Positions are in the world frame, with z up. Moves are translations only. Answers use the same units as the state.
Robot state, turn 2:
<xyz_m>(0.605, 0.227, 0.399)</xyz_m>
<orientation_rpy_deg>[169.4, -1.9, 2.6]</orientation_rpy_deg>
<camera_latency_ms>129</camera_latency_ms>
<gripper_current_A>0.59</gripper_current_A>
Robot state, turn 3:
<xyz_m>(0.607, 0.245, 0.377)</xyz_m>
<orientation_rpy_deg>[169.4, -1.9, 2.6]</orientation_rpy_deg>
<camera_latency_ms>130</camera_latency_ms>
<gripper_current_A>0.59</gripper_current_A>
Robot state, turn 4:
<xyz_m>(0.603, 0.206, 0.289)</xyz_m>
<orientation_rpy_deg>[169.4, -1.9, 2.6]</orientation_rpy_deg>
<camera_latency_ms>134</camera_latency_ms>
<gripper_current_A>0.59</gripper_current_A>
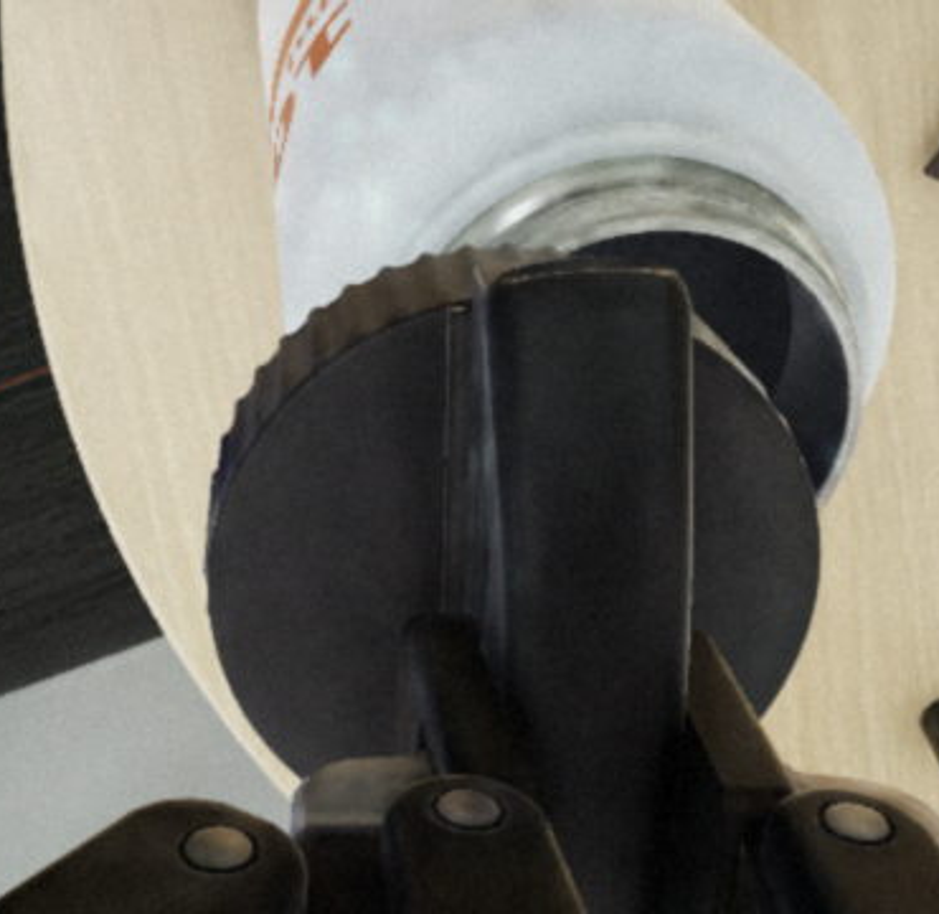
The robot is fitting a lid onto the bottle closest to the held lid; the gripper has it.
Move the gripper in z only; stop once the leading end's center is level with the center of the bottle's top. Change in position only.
(0.000, 0.000, -0.017)
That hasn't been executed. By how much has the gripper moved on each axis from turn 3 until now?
(-0.004, -0.039, -0.088)
